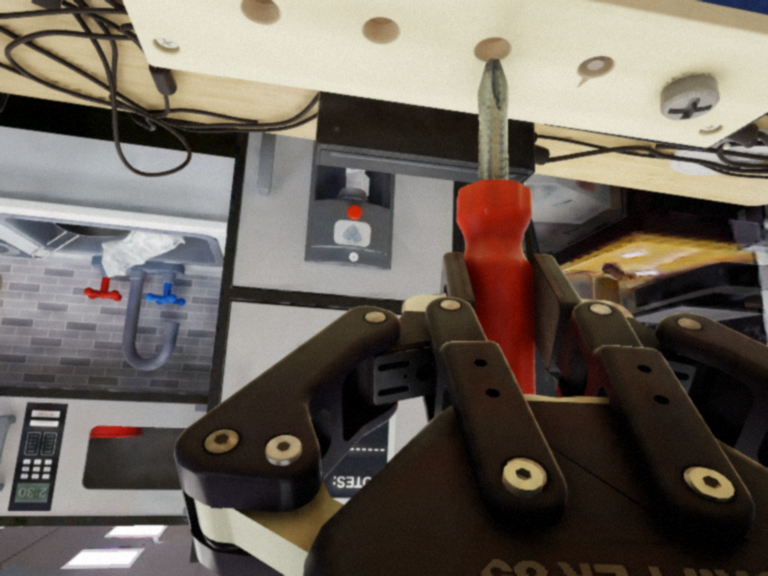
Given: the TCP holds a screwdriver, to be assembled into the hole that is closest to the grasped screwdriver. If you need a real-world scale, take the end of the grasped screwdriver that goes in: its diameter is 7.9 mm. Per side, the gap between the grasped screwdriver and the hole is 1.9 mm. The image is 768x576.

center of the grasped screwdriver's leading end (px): (493, 61)
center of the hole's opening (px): (492, 50)
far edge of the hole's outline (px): (492, 61)
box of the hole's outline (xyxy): [475, 38, 509, 61]
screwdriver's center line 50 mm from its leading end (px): (493, 189)
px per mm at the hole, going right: 2.9
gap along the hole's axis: 1.1 mm
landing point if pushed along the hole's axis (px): (493, 58)
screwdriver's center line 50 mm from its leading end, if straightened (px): (493, 189)
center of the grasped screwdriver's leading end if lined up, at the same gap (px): (492, 52)
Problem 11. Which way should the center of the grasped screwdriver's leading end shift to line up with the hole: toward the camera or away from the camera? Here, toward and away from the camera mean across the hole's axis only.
toward
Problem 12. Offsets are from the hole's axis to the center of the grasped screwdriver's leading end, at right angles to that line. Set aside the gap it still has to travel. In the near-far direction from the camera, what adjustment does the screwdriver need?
Move it nearer the camera.
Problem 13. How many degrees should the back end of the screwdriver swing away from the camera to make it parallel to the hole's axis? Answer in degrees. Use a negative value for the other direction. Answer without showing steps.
1
